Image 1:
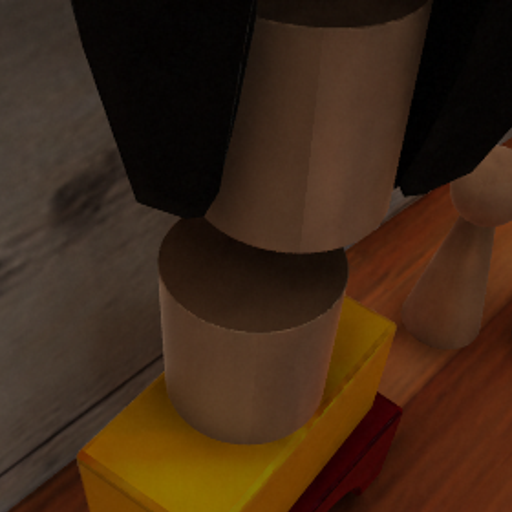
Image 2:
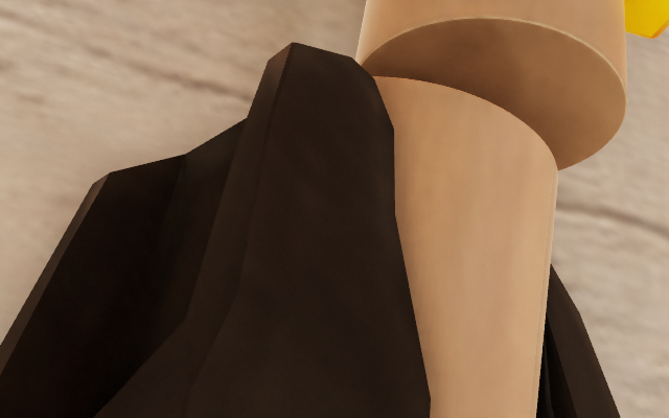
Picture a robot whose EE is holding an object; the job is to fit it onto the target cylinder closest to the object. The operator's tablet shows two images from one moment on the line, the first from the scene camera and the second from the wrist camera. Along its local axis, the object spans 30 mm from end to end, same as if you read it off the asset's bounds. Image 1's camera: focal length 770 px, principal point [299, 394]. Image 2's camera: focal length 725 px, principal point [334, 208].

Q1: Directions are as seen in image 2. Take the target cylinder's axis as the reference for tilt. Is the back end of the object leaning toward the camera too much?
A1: No
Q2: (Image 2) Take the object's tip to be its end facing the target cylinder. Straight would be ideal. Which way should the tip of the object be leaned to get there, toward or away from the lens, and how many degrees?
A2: Away from the lens, 2°
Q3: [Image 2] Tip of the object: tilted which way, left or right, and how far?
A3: 3° to the right
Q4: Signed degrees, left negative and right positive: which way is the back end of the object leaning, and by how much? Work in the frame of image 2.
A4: -3°
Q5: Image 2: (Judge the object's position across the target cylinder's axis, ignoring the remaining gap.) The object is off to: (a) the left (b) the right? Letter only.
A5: a
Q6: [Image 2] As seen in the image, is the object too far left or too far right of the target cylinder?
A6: Too far left
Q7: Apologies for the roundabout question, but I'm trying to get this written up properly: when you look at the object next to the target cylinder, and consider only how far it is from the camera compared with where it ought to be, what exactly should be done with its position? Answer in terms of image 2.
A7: Move it farther from the camera
